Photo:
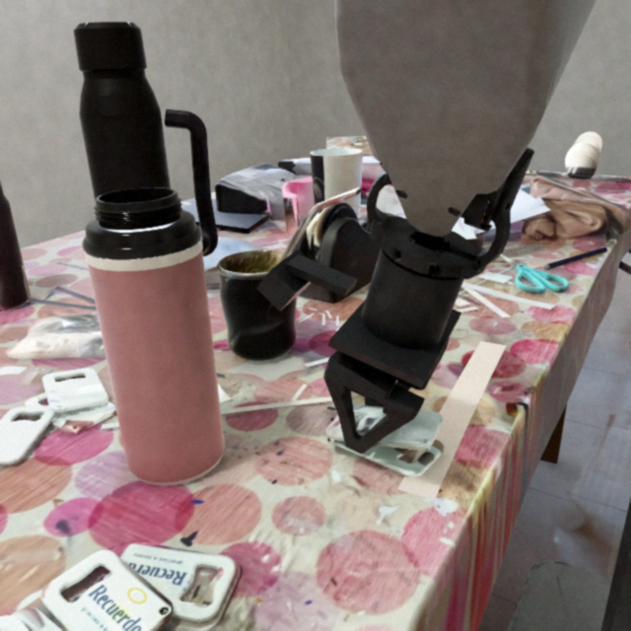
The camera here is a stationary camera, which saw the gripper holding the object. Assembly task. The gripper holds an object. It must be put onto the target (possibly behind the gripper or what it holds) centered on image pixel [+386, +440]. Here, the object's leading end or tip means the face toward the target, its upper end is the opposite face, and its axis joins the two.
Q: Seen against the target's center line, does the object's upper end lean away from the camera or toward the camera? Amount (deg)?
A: Away, 3°

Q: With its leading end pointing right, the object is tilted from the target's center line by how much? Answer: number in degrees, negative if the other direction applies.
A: 7

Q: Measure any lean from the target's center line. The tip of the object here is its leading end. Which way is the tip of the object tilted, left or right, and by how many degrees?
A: Right, 7 degrees

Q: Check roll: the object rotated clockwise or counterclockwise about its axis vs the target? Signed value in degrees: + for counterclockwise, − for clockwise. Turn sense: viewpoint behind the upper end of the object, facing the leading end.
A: 13

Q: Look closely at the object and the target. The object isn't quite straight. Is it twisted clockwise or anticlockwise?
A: anticlockwise

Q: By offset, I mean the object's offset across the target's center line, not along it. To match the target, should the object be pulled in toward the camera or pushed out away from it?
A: Pushed out

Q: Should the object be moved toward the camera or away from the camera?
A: away from the camera

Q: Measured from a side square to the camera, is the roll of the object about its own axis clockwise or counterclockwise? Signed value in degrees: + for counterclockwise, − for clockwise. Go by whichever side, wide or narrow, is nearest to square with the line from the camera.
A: -23

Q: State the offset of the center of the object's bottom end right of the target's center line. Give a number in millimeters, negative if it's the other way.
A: -2

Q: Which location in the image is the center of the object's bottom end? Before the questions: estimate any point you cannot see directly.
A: (384, 428)

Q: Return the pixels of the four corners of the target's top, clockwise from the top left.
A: (325, 437), (359, 409), (449, 443), (417, 476)

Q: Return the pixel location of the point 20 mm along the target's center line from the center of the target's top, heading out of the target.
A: (386, 418)

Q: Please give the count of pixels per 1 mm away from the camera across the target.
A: 0.7

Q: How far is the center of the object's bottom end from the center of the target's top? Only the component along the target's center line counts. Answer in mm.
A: 15 mm

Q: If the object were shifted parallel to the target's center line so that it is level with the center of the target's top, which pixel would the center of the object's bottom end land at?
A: (384, 444)

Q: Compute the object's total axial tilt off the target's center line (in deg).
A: 8°
